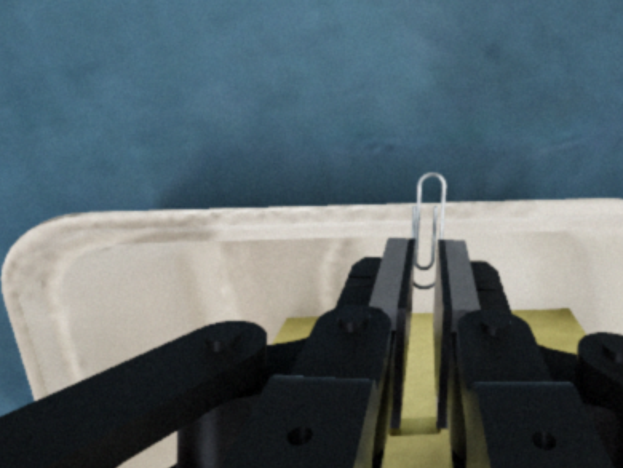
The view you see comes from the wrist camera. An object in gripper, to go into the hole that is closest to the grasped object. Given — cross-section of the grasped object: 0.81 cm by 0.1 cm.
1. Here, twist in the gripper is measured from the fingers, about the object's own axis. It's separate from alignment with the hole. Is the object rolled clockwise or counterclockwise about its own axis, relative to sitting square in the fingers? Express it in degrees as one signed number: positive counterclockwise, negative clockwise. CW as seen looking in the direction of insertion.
6
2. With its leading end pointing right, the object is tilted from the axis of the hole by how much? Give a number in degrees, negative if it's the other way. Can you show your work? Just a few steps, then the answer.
Leading end at (424, 289)
30 mm back along its center line: (431, 172)
If it were straight, that would be at (423, 168)
The difference has a component of 7.6 px right
At about 4.1 px/mm, that's 7.6 / 4.1 = 1.9 mm
Its back end leans asin(1.9 / 30) = 4° that way, so its leading end points left
Final answer: -4
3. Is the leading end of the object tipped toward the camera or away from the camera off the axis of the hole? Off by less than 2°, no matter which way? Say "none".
Away
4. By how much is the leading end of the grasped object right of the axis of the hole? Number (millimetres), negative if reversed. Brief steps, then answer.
Leading end at (424, 289), hole at (414, 426)
Gap along the axis ≈ 34.5 mm
Pushed straight in, it lands at (425, 427)
Its miss has a component of 10.3 px right
Scale that way ≈ 4.02 px/mm
Offset = 10.3 / 4.02 = 2.6 mm
Final answer: 2.6
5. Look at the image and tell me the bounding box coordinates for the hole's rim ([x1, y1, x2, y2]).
[386, 416, 442, 436]
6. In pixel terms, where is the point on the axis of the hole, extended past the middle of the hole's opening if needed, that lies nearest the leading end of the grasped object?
(413, 288)
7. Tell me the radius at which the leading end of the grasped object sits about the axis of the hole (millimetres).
2.6 mm
